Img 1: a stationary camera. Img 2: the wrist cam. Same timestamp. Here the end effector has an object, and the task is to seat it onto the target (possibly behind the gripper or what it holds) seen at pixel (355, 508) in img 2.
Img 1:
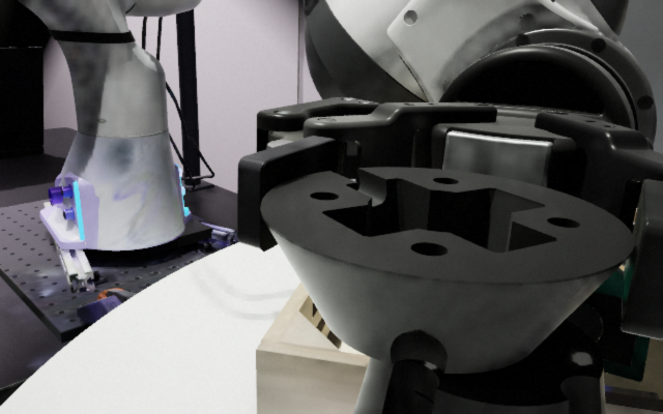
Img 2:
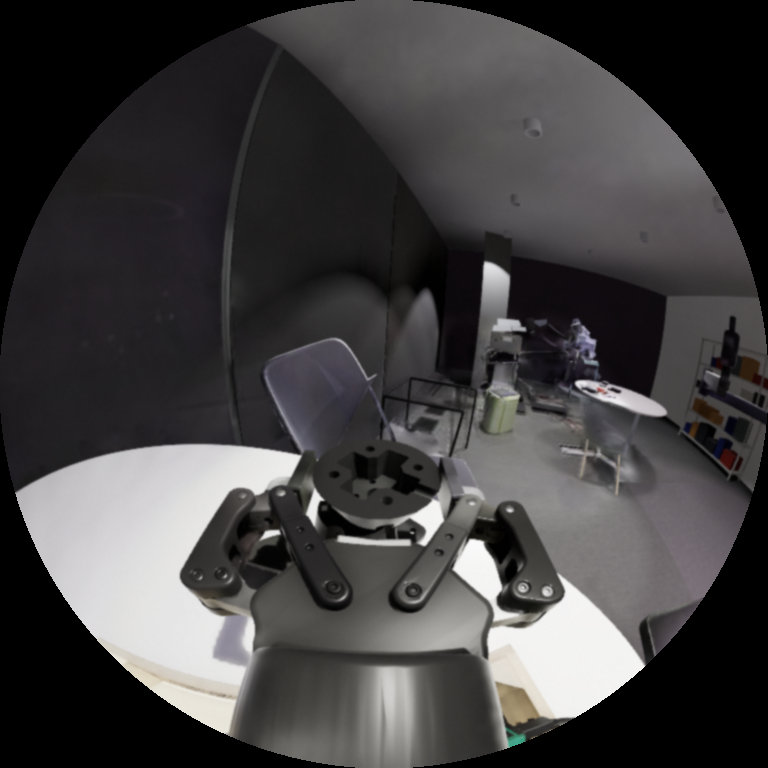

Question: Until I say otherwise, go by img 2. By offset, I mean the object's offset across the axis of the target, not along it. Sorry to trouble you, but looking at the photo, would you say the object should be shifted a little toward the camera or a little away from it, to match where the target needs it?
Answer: toward

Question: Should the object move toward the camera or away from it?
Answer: toward

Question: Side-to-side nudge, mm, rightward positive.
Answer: -12.9 mm

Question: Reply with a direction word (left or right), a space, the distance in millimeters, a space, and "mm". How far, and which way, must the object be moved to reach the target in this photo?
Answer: left 12.9 mm
